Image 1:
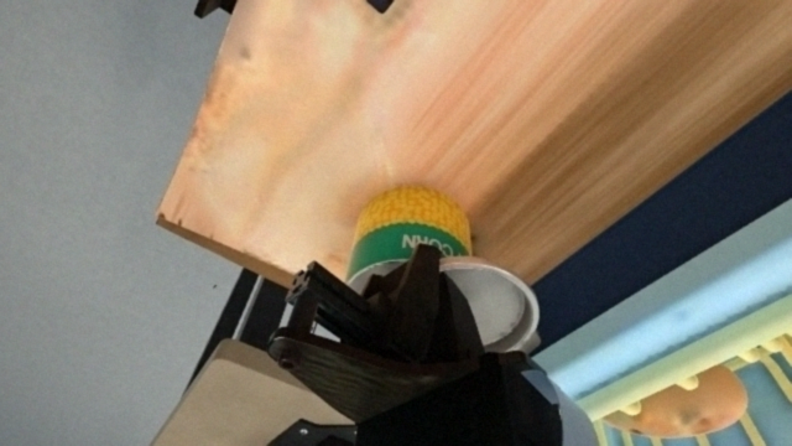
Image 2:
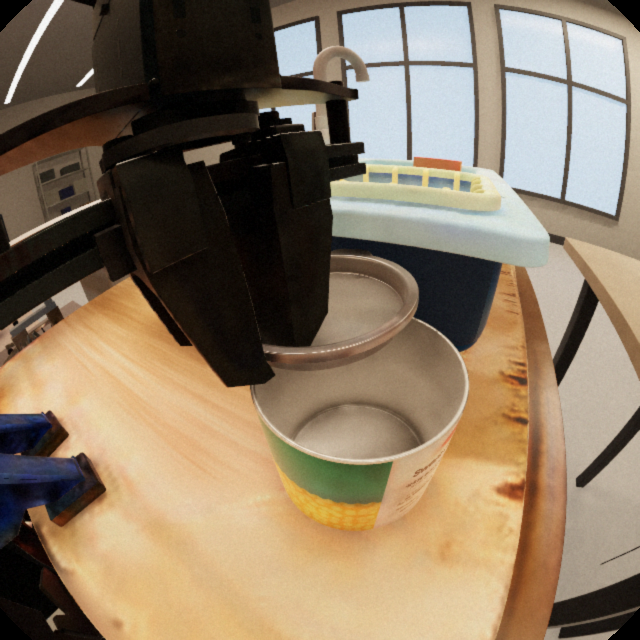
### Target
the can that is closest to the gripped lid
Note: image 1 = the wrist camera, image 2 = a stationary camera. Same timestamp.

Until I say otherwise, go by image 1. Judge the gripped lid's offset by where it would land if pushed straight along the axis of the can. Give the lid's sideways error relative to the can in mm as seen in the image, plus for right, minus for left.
+22.8 mm
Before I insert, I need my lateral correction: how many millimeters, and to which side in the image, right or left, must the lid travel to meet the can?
22.8 mm, left
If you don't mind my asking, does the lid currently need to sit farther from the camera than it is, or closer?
farther
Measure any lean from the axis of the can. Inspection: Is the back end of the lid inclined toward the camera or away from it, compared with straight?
The back end is inclined 4° toward the camera.
